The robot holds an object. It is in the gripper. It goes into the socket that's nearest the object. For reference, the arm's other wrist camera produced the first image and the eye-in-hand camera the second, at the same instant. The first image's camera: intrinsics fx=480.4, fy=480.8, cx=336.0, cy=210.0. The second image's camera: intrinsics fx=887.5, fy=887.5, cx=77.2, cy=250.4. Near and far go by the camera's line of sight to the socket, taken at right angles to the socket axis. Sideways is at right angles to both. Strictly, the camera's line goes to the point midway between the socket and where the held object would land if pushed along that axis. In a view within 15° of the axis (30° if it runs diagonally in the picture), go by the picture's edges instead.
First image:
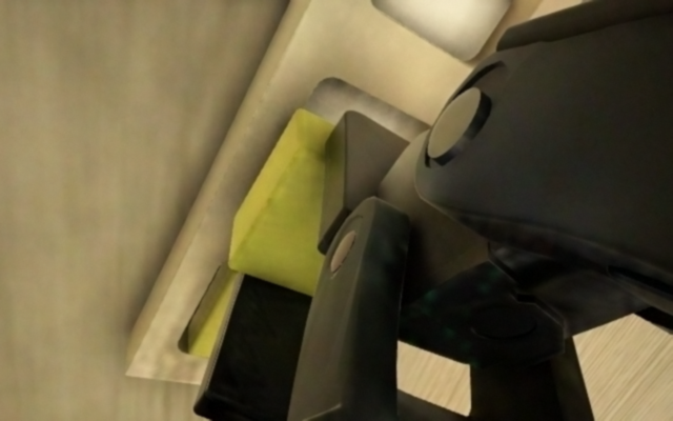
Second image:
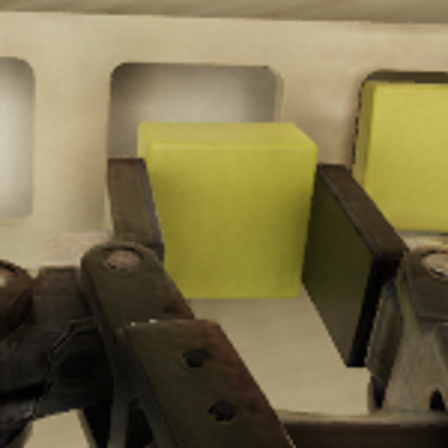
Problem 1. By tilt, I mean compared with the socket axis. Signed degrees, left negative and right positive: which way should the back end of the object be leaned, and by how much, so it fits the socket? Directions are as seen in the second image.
-7°
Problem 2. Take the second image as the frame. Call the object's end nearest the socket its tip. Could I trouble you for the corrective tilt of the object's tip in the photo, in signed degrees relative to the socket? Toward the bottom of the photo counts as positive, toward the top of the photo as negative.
+7°
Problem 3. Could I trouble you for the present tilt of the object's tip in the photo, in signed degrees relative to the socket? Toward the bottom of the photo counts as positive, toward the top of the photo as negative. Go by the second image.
-7°
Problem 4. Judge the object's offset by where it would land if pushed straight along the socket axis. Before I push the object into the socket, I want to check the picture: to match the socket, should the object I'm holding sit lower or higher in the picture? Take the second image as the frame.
higher
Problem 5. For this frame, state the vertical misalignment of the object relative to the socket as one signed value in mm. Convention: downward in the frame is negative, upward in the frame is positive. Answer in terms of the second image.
-8 mm
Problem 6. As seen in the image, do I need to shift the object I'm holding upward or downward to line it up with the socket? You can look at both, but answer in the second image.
upward
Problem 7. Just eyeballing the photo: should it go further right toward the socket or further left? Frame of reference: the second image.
It should go further left.
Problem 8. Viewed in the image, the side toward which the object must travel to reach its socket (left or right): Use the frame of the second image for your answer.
Left
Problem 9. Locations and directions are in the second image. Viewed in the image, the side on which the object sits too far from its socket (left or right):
Right
